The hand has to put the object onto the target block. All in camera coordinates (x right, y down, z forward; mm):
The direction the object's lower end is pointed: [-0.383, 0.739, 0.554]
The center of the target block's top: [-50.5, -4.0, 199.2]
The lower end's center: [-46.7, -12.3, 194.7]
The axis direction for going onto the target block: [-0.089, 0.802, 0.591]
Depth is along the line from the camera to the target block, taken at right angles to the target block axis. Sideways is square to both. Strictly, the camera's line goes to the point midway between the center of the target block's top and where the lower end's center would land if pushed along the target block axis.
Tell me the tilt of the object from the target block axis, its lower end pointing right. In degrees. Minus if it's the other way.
-17
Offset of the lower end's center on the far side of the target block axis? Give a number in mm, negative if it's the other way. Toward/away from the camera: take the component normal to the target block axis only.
0.6
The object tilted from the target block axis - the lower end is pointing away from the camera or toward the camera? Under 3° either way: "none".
away
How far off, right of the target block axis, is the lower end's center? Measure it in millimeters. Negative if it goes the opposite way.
3.1
